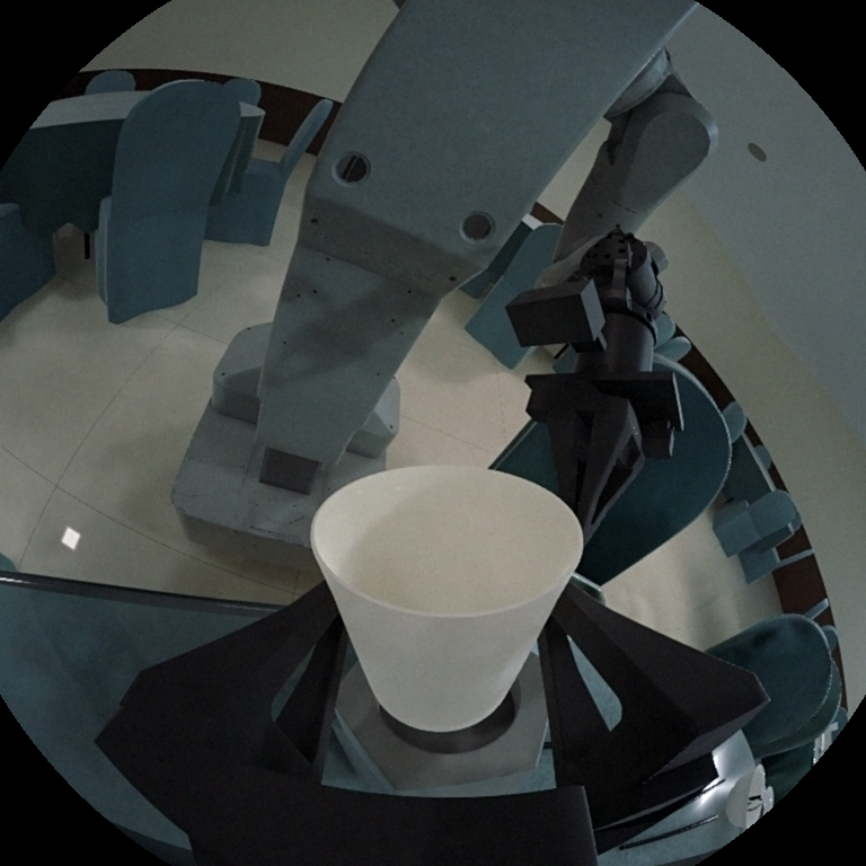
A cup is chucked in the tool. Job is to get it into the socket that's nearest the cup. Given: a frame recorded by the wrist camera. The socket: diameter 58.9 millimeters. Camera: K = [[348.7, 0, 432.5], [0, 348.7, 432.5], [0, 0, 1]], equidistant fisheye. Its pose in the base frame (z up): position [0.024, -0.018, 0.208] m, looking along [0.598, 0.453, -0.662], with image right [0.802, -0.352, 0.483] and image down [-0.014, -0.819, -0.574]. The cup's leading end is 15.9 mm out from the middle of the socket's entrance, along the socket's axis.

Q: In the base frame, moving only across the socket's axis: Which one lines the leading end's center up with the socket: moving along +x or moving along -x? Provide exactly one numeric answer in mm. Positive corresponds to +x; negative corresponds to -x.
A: 4.7
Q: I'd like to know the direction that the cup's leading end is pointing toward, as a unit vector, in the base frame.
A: [0.15, -0.64, -0.75]
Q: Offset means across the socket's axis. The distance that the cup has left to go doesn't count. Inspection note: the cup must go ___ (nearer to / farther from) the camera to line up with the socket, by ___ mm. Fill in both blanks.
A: Farther from, 2.6 mm
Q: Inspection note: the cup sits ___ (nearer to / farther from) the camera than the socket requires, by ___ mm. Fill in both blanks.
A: Nearer to, 2.6 mm
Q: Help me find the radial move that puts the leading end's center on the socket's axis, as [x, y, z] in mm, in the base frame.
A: [4.7, 0.1, 0.9]
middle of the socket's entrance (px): [448, 690]
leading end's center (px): [439, 676]
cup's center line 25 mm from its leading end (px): [441, 636]
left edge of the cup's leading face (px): [373, 669]
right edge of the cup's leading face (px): [506, 677]
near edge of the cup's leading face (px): [434, 733]
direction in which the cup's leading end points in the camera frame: [-0.02, 0.95, 0.30]
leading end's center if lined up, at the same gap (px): [450, 671]
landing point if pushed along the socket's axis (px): [438, 695]
